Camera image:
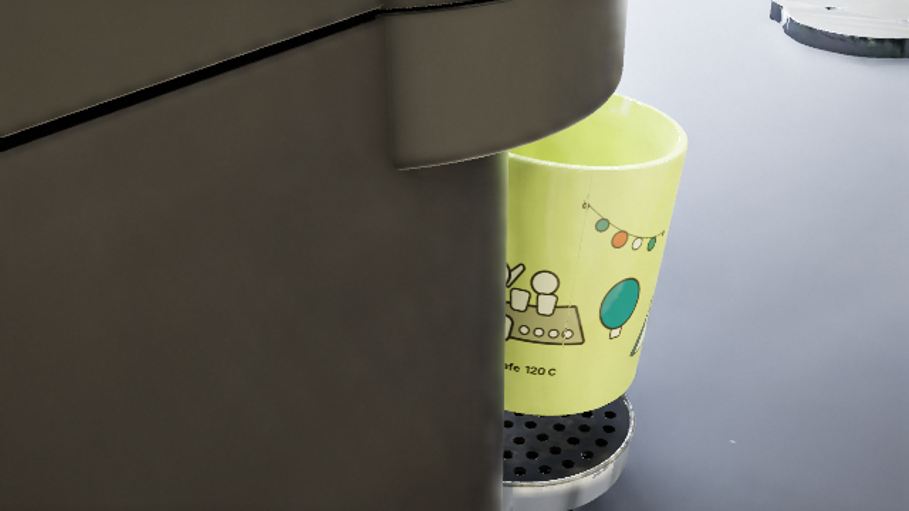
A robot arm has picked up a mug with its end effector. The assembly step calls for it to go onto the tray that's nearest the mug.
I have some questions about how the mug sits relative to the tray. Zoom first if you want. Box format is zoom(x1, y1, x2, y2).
zoom(260, 21, 750, 511)
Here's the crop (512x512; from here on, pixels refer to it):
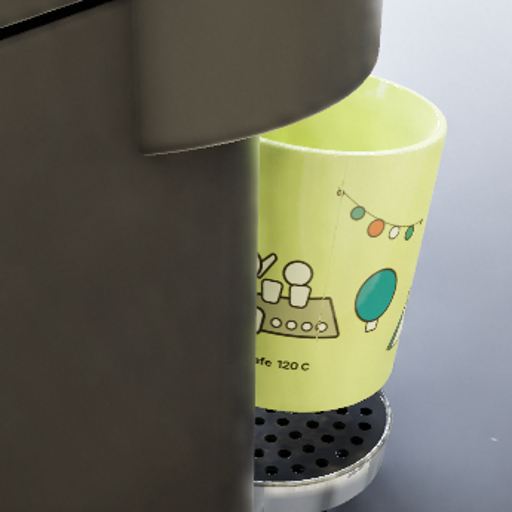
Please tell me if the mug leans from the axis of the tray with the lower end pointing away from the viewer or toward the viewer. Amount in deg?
1° toward
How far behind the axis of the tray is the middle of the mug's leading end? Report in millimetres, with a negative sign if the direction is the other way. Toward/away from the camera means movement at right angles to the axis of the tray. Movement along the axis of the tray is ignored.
9.4
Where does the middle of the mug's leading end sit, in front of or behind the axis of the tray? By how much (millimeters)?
9.4 mm behind
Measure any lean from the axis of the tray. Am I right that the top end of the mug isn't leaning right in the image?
No
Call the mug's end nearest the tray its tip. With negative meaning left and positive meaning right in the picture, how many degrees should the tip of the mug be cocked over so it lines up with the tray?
6°
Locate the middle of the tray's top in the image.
(266, 411)
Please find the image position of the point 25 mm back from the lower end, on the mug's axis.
(288, 287)
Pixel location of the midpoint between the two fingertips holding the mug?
(184, 165)
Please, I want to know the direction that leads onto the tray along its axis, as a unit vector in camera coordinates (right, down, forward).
[0.01, 0.88, 0.48]
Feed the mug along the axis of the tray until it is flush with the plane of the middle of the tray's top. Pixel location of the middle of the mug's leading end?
(278, 396)
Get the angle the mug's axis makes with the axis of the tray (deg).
6
